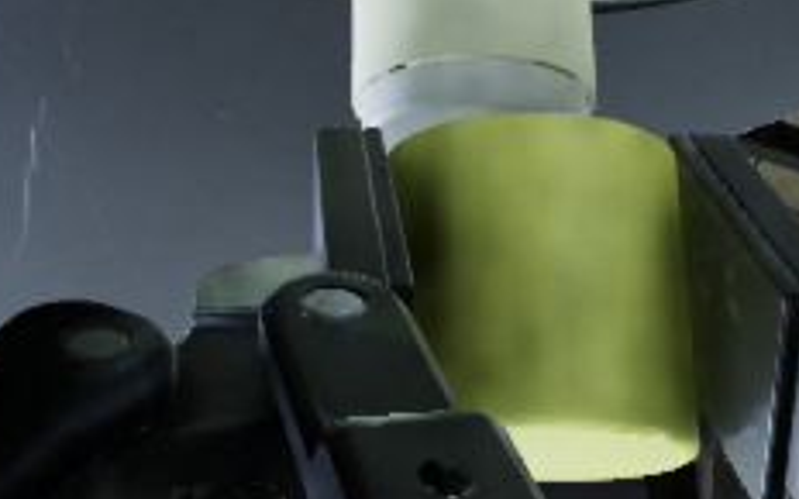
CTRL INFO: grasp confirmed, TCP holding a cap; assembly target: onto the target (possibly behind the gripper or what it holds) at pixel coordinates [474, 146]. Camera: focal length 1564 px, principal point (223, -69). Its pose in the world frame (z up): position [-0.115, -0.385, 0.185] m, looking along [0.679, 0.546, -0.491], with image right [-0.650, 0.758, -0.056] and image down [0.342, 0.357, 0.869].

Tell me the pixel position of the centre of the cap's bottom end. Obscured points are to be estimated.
(527, 164)
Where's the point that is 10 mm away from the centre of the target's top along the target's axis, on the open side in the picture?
(476, 234)
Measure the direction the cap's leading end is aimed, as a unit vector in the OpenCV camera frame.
[0.05, -0.88, 0.47]
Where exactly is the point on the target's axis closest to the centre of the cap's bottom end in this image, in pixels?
(475, 183)
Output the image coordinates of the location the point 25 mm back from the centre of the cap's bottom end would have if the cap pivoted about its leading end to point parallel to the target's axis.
(537, 405)
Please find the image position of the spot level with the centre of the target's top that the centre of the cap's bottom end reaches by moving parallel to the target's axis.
(526, 127)
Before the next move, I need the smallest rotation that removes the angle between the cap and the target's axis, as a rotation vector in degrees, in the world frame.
[1, -1, 0]
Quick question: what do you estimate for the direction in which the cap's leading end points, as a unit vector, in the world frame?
[-0.01, -0.02, -1.00]
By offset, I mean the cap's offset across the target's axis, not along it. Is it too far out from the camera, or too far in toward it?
Too far in toward the camera, 5.3 mm.
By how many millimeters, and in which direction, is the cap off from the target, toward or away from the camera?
5.3 mm toward the camera
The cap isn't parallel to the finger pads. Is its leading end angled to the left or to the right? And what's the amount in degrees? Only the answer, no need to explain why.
Right, 2 degrees
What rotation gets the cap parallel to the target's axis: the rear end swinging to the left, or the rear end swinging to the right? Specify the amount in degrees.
0 degrees
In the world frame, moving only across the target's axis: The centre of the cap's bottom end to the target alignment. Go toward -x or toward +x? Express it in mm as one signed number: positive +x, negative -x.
7.7
